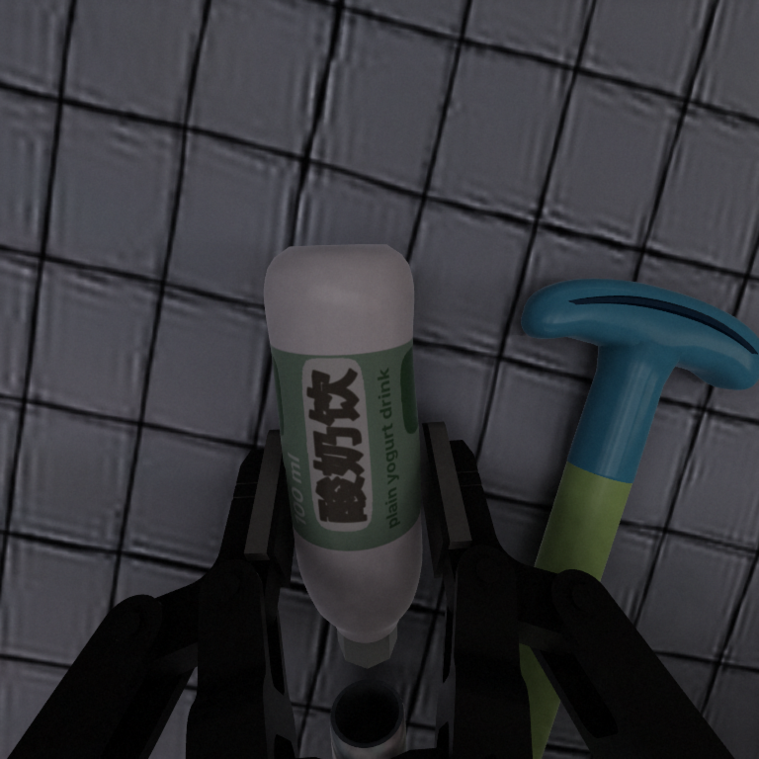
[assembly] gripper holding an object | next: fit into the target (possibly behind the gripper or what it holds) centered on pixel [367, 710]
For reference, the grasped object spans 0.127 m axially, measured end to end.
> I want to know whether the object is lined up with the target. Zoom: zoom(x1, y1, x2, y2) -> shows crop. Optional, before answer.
zoom(130, 309, 580, 759)
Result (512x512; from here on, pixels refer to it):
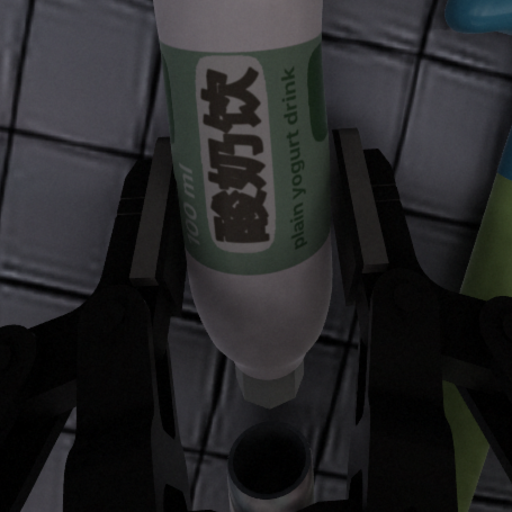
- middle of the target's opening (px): [269, 457]
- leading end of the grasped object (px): [270, 375]
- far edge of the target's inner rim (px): [267, 425]
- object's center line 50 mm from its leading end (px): [260, 234]
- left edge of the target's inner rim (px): [232, 463]
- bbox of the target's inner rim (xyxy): [233, 425, 306, 494]
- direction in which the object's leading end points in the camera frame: [0.04, 0.95, 0.32]
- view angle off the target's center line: 44°
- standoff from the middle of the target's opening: 22.3 mm
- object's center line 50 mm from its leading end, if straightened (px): [256, 214]
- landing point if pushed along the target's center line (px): [275, 443]
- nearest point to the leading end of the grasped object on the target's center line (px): [263, 387]

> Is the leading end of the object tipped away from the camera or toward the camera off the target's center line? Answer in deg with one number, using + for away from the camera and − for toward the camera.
12

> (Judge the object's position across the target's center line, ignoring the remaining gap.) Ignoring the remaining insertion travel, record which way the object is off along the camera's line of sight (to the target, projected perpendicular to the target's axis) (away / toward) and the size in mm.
Away, 4.3 mm

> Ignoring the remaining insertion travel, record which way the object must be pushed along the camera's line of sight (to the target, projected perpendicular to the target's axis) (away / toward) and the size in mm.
Toward, 4.3 mm

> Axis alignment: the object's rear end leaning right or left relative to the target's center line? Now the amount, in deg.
0°

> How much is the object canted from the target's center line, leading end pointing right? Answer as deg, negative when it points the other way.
0
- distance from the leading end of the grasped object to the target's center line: 4.8 mm
